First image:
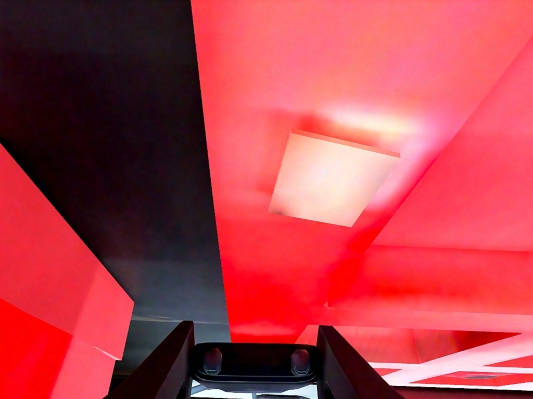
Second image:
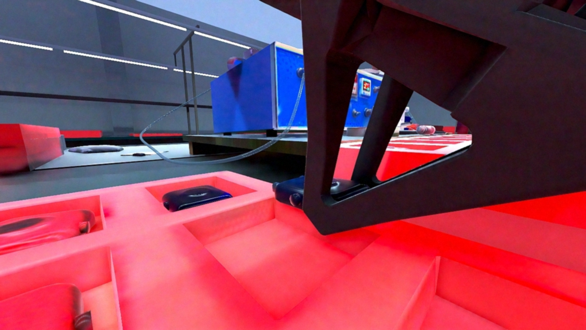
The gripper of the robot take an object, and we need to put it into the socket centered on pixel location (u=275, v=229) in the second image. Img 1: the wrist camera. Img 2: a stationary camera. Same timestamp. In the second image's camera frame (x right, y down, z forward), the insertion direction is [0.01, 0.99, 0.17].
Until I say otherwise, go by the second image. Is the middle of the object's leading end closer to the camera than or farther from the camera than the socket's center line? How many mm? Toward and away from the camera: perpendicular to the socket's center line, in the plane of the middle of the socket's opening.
29.1 mm farther
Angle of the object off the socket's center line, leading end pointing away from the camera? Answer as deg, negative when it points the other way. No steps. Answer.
0.1
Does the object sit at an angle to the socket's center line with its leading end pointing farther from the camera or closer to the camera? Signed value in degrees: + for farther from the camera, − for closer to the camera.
0.1
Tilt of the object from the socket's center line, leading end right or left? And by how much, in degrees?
1.6 degrees right
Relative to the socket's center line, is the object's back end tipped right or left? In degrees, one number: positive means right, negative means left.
-1.6
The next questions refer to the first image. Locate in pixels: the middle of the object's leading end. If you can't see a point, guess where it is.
[254, 352]
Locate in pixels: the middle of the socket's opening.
[376, 348]
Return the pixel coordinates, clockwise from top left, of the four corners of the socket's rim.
[306, 322], [525, 331], [419, 364], [283, 359]
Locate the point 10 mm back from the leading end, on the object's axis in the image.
[253, 390]
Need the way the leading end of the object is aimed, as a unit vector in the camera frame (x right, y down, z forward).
[0.01, -0.88, 0.47]
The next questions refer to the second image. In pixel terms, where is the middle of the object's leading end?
[321, 200]
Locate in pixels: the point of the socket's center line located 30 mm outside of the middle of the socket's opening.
[273, 150]
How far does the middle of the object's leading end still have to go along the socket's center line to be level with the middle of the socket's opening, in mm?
1.6 mm
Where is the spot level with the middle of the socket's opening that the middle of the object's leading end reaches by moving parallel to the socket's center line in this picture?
[321, 203]
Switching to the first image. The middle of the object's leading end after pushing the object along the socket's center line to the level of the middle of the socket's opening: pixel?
[254, 346]
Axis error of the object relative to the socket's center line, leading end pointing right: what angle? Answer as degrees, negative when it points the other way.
-1.0
